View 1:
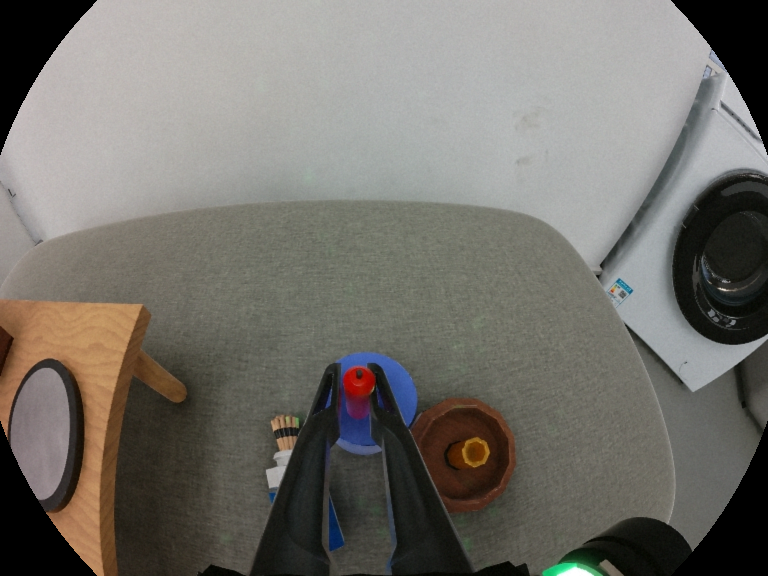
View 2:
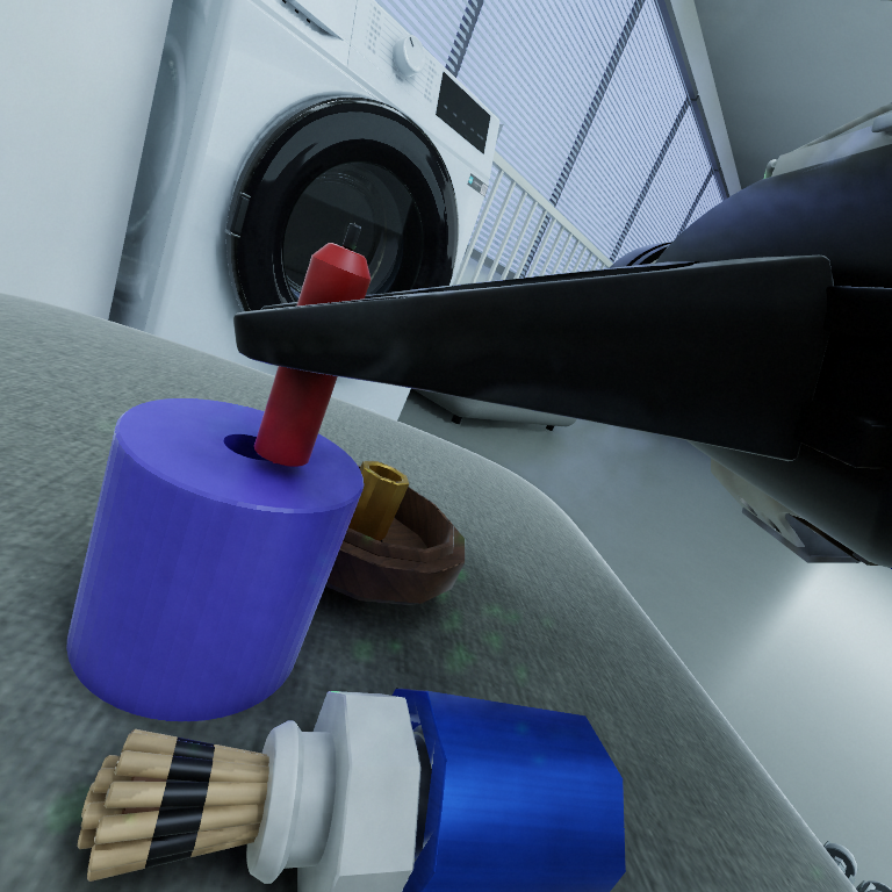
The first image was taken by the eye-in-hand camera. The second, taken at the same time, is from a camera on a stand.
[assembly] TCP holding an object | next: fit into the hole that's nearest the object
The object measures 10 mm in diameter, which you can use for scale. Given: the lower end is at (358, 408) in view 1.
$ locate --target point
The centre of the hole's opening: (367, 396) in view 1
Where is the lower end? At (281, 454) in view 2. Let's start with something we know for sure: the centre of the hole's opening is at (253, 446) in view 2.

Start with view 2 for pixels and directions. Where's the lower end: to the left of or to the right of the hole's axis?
Right

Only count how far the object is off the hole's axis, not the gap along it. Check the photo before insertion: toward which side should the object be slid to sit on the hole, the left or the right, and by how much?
The left, 5.2 mm

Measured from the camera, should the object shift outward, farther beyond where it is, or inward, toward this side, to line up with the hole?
Outward

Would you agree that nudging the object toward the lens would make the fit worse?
Yes

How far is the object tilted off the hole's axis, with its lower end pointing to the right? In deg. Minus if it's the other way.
0
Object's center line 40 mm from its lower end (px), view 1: (359, 374)
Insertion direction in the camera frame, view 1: [-0.10, 0.63, 0.77]
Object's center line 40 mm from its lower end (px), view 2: (351, 237)
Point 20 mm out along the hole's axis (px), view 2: (284, 349)
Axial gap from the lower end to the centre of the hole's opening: 2.4 mm
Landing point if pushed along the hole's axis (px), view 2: (277, 465)
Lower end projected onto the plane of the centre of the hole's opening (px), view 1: (358, 409)

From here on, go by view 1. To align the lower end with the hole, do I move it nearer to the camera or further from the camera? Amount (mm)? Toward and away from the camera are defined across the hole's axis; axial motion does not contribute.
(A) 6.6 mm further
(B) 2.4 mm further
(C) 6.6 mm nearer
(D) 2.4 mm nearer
A

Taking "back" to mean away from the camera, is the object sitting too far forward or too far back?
too far forward

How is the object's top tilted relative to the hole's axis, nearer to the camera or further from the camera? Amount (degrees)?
0°

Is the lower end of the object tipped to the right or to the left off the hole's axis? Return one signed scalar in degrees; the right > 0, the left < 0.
1
